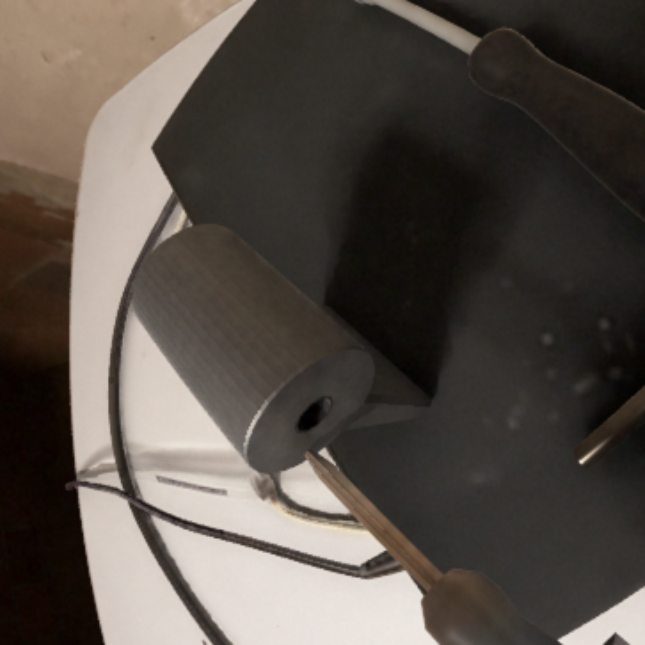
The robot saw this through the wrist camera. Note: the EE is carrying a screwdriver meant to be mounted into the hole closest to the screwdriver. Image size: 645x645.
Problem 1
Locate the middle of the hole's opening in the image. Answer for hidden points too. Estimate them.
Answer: (314,415)

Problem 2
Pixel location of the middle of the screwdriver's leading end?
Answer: (307,451)

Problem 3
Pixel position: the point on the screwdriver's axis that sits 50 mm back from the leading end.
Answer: (496,638)

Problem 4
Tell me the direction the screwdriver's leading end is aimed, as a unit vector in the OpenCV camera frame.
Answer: [-0.68, -0.59, 0.44]

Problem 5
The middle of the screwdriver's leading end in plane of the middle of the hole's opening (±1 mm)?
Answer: Yes

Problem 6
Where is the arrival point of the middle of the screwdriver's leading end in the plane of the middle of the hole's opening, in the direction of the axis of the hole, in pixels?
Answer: (306,450)

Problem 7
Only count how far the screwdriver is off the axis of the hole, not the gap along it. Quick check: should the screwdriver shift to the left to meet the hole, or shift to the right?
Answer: It should shift to the right.

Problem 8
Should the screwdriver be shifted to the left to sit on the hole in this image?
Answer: No

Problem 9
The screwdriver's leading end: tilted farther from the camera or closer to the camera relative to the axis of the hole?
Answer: Farther

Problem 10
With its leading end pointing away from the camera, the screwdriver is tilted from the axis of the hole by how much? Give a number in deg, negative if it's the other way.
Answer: 4

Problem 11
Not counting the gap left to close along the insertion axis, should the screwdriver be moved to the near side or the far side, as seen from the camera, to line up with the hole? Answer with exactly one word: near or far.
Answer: near
